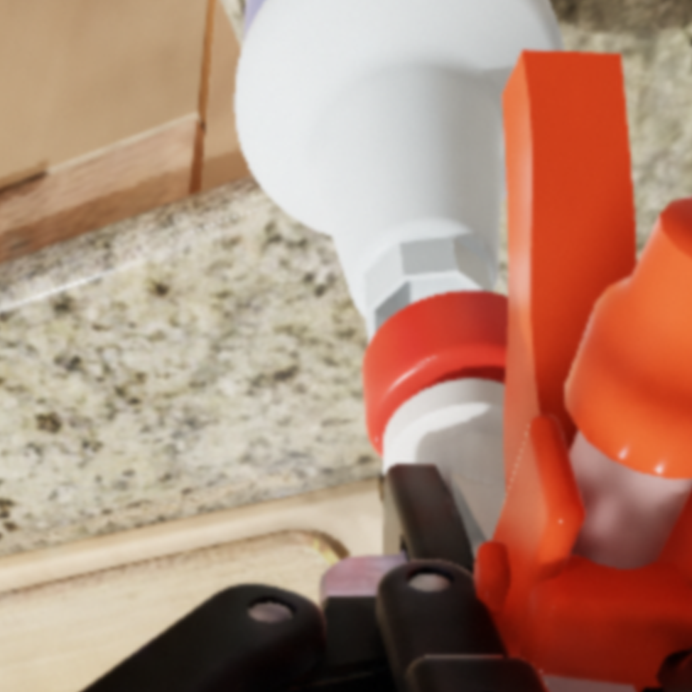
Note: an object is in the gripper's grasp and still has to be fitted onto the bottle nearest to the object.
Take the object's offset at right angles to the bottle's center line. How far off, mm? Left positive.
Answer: -3.6 mm

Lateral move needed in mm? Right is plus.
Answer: -3.6 mm

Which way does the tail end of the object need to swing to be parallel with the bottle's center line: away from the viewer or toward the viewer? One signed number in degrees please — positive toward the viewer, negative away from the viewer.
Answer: -1

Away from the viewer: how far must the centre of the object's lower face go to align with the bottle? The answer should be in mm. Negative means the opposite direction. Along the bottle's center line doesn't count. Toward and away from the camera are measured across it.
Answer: +17.5

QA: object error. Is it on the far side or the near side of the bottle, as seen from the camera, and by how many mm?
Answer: Near side, 17.5 mm

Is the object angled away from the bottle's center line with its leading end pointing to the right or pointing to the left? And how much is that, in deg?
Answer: 0°
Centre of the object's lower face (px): [456, 366]
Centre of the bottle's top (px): [430, 323]
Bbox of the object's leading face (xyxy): [361, 289, 552, 432]
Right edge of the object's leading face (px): [553, 349]
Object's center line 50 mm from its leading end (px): [493, 594]
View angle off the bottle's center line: 40°
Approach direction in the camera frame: [0.03, -0.76, 0.65]
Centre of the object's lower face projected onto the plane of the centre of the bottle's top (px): [437, 251]
